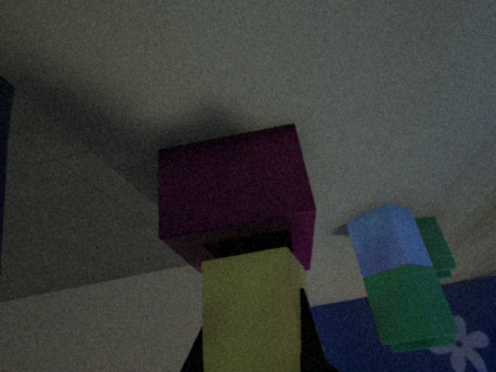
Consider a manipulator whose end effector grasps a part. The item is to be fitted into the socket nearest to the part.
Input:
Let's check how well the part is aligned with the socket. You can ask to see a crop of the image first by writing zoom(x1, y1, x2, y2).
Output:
zoom(160, 142, 390, 372)
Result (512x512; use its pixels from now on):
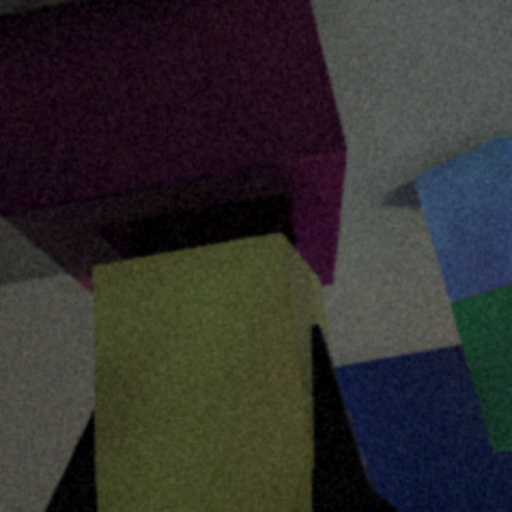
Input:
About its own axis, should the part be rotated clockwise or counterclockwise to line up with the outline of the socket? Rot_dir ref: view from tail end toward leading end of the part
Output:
Clockwise
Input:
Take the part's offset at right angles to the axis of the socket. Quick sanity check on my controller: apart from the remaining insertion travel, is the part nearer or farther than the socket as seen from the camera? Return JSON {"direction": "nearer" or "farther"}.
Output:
{"direction": "nearer"}
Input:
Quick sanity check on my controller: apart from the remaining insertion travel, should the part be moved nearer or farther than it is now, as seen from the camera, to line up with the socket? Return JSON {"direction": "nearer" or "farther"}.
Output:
{"direction": "farther"}
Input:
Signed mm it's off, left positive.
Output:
-1 mm
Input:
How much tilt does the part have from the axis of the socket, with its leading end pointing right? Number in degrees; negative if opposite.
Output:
3
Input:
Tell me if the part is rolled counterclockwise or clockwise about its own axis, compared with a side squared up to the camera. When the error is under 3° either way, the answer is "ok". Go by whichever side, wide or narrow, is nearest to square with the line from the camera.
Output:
Counterclockwise
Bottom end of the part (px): (214, 272)
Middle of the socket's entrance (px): (204, 238)
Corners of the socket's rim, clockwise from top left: (93, 226), (291, 191), (295, 248), (135, 275)
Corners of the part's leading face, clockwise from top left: (92, 265), (281, 231), (320, 278), (162, 303)
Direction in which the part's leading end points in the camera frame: [-0.08, -0.88, 0.48]
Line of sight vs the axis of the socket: 73°
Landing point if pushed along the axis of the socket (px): (208, 233)
